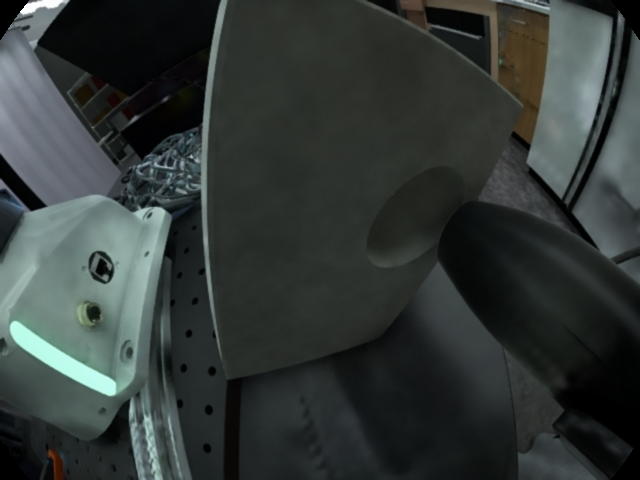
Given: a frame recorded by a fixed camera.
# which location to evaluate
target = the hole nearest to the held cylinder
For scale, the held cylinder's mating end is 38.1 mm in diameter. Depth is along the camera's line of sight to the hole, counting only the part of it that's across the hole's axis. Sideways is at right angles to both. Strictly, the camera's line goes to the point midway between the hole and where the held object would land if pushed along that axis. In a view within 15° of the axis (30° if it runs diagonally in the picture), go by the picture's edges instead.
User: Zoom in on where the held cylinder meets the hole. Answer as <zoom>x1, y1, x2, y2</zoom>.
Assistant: <zoom>280, 80, 610, 410</zoom>
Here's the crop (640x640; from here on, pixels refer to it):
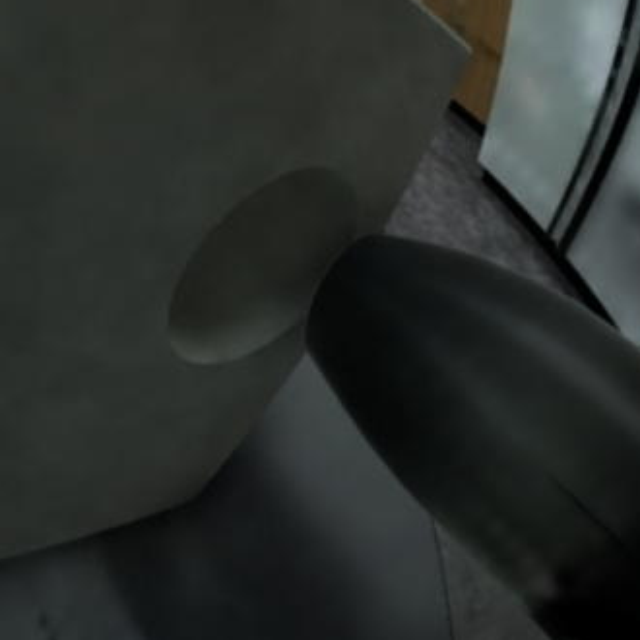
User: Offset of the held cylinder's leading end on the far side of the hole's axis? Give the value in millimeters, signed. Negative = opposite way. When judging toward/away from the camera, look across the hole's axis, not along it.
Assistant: 16.6
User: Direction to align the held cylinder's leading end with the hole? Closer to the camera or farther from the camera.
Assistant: Closer
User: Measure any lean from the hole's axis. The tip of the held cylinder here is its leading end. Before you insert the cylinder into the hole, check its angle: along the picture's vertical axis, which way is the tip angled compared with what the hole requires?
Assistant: Down
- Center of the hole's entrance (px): (272, 275)
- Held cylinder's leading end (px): (344, 293)
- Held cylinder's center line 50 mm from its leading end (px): (571, 466)
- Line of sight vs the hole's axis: 60.4°
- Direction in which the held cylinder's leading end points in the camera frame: [-0.45, -0.50, 0.74]
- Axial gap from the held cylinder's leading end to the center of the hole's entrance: 4.2 mm
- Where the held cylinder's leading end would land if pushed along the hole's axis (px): (329, 279)
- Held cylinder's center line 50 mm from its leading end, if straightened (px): (530, 511)
